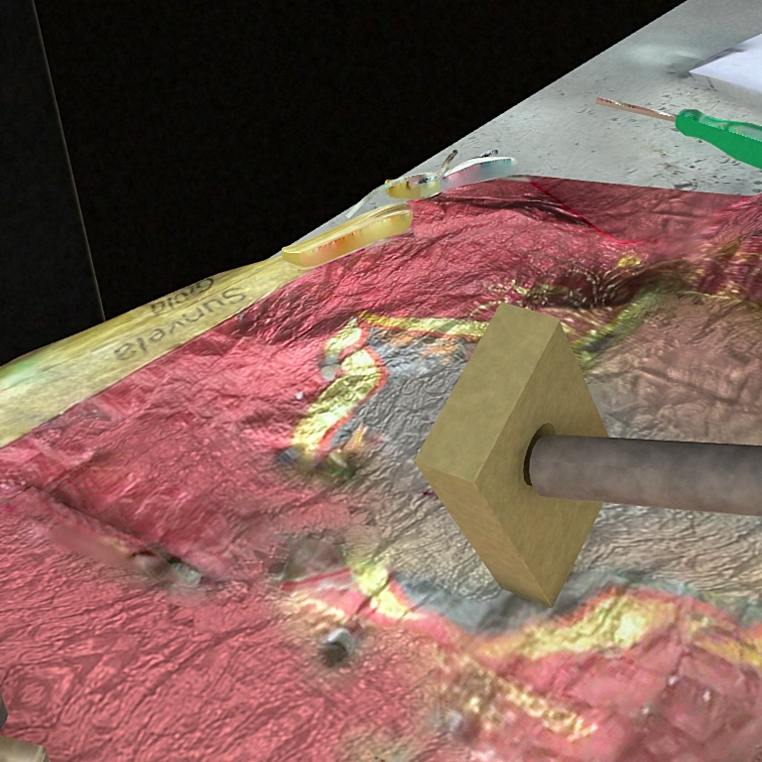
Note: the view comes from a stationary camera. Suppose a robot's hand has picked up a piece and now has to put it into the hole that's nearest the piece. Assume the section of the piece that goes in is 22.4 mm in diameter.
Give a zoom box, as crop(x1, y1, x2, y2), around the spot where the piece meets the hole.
crop(470, 350, 750, 630)
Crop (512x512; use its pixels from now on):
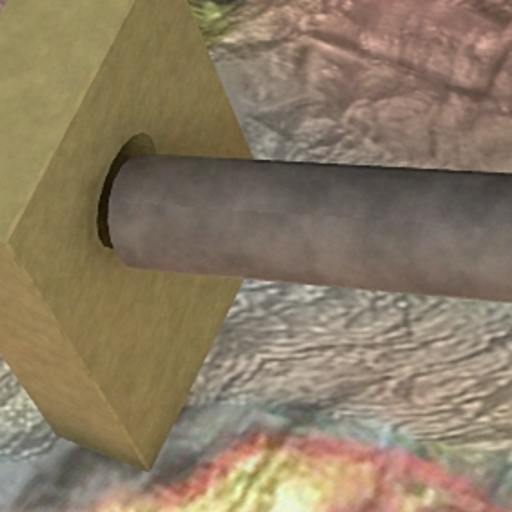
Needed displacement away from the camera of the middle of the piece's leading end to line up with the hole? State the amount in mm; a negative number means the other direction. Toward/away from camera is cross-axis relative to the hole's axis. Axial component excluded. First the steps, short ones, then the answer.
Leading end at [140, 211], hole at [127, 190]
Gap along the axis ≈ 5.9 mm
Pushed straight in, it lands at [114, 202]
Its miss has a component of 8.5 px toward the camera
Scale that way ≈ 2.05 px/mm
Offset = 8.5 / 2.05 = 4.1 mm
=> 4.1
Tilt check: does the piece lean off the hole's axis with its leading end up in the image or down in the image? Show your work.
Leading end at [140, 211]
50 mm back along its center line: [374, 228]
If it were straight, that would be at [382, 293]
The difference has a component of 59.3 px up in the image
At about 5.54 px/mm, that's 59.3 / 5.54 = 10.7 mm
Its rear end leans asin(10.7 / 50) = 12° that way, so its leading end points down in the image
=> Down
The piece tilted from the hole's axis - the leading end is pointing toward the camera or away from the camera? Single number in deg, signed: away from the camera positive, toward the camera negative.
12
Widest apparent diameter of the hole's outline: 121 px
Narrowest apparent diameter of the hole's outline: 48 px
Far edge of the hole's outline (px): [149, 198]
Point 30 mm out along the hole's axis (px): [266, 237]
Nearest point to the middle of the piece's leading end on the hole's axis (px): [153, 199]
